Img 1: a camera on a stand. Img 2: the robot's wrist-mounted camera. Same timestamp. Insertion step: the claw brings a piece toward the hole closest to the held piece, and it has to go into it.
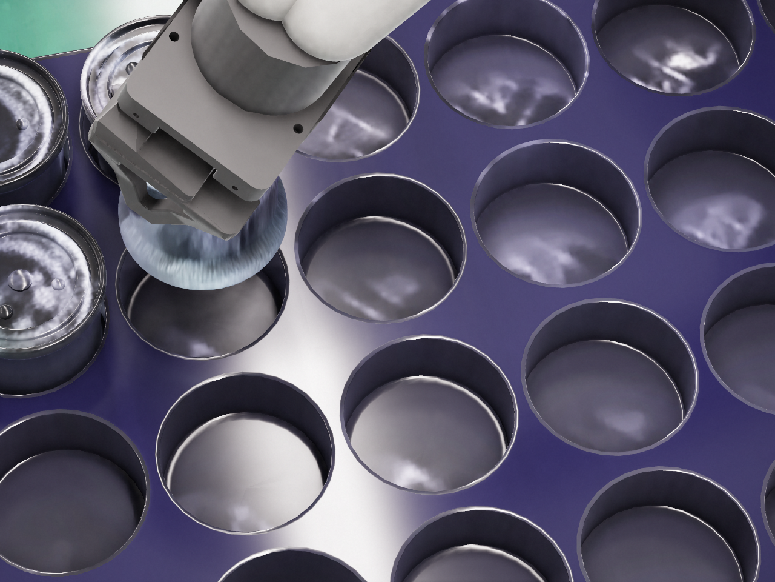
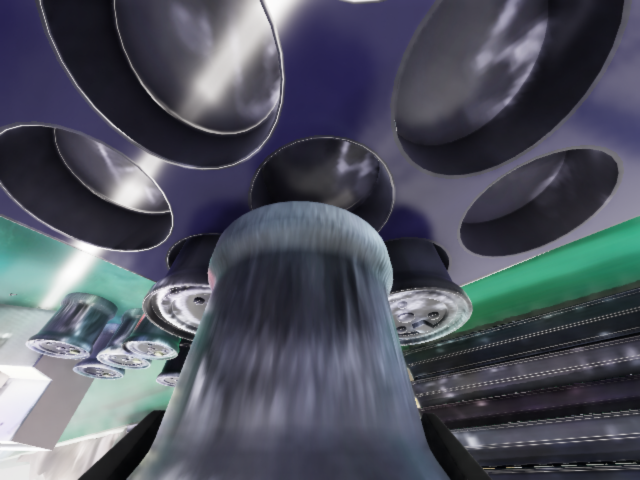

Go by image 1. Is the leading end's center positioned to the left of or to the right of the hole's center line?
right
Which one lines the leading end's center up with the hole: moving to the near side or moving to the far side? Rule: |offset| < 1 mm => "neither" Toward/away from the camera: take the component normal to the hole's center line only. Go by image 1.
near side
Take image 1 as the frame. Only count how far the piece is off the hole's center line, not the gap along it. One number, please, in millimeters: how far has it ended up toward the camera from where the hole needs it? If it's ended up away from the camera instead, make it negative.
-9.1 mm
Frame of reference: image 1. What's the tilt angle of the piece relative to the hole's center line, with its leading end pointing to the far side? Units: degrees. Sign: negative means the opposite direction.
0
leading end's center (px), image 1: (203, 219)
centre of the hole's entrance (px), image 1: (203, 282)
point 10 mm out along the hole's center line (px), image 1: (202, 270)
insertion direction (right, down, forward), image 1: [-0.03, 0.50, 0.87]
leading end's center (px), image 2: (303, 267)
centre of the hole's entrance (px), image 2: (321, 207)
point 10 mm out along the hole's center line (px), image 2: (322, 219)
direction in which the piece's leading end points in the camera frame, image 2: [-0.01, -0.71, 0.71]
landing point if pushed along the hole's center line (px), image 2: (305, 212)
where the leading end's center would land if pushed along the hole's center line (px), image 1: (205, 264)
